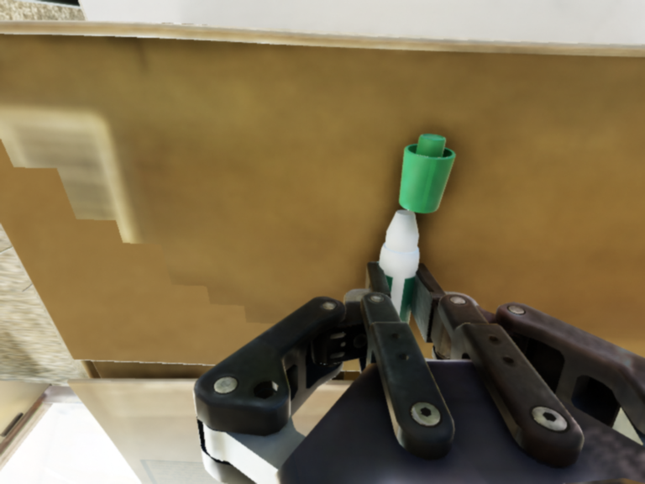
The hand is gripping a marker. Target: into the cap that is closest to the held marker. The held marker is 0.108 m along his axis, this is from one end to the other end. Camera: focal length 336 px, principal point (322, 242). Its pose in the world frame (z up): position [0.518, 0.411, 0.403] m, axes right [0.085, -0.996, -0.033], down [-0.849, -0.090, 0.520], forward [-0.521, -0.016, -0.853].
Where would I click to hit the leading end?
(405, 212)
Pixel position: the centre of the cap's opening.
(418, 204)
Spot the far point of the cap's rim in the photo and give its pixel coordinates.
(419, 198)
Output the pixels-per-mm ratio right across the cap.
2.5
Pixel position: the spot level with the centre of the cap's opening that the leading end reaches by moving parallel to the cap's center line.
(408, 199)
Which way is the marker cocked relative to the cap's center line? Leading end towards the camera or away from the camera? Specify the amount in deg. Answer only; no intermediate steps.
Away, 8.6°
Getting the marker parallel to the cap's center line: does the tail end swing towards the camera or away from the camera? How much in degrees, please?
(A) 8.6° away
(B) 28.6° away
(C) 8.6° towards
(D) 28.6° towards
A
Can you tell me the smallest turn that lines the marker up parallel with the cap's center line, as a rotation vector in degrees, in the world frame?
[0, -9, -1]
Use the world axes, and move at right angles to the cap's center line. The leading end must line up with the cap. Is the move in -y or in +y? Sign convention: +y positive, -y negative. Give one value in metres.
-0.0034
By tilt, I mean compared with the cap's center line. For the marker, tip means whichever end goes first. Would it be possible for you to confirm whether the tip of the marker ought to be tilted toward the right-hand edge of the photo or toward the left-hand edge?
It ought to be tilted toward the right-hand edge.
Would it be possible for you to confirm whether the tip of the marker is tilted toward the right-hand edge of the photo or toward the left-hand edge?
It is tilted toward the left-hand edge.
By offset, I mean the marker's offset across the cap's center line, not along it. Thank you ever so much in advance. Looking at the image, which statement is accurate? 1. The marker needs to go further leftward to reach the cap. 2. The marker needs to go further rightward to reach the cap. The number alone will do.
2
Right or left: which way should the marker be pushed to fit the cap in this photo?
It should be pushed to the right.
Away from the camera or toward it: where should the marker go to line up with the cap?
Toward it
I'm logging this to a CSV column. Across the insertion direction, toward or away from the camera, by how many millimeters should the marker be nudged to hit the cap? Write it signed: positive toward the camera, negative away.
3.9
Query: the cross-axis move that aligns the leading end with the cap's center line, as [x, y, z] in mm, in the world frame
[0.1, -3.4, 5.0]
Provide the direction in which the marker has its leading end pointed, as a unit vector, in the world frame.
[0.99, 0.05, -0.16]
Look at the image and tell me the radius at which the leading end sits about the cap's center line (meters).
0.0060 m
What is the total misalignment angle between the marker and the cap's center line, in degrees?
9.1°
